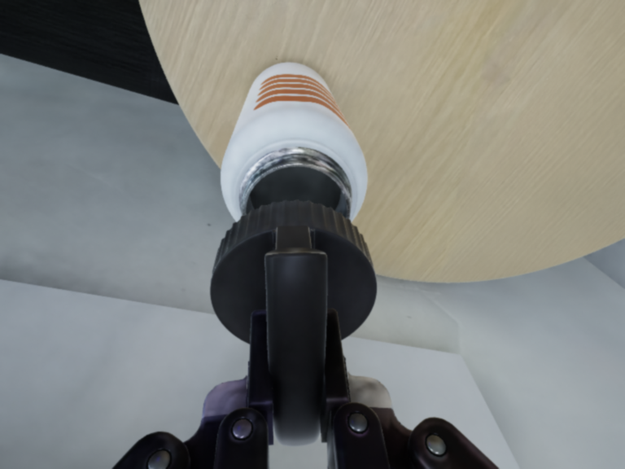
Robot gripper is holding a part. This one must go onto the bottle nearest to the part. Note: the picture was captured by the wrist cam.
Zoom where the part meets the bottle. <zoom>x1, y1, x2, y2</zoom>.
<zoom>80, 119, 430, 469</zoom>
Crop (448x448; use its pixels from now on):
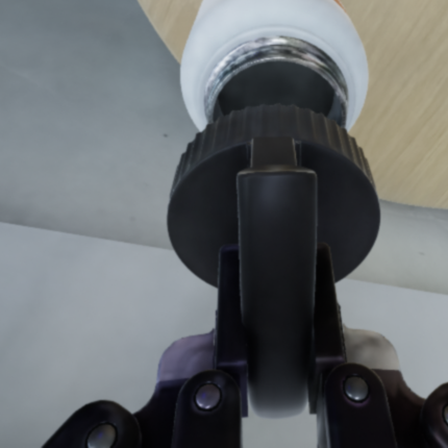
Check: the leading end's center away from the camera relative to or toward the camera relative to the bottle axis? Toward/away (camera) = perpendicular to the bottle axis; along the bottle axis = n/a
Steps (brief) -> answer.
Leading end at [274, 189], bottle at [278, 122]
Gap along the axis ≈ 36.6 mm
Pushed straight on, it lands at [272, 136]
Its miss has a component of 13.3 px away from the camera
Scale that way ≈ 2.07 px/mm
Offset = 13.3 / 2.07 = 6.4 mm
Final answer: away
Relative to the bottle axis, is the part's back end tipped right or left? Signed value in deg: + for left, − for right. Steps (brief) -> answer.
Leading end at [274, 189]
50 mm back along its center line: [277, 306]
If it were straight, that would be at [278, 306]
The difference has a component of 0.9 px left
At about 3.8 px/mm, that's 0.9 / 3.8 = 0.2 mm
Its back end leans asin(0.2 / 50) = 0° that way
Final answer: 0
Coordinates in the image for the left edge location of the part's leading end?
[175, 194]
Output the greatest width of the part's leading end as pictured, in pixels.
195 px
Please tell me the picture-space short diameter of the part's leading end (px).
155 px
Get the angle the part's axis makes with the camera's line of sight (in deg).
38 degrees
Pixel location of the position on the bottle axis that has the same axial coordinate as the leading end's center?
[281, 174]
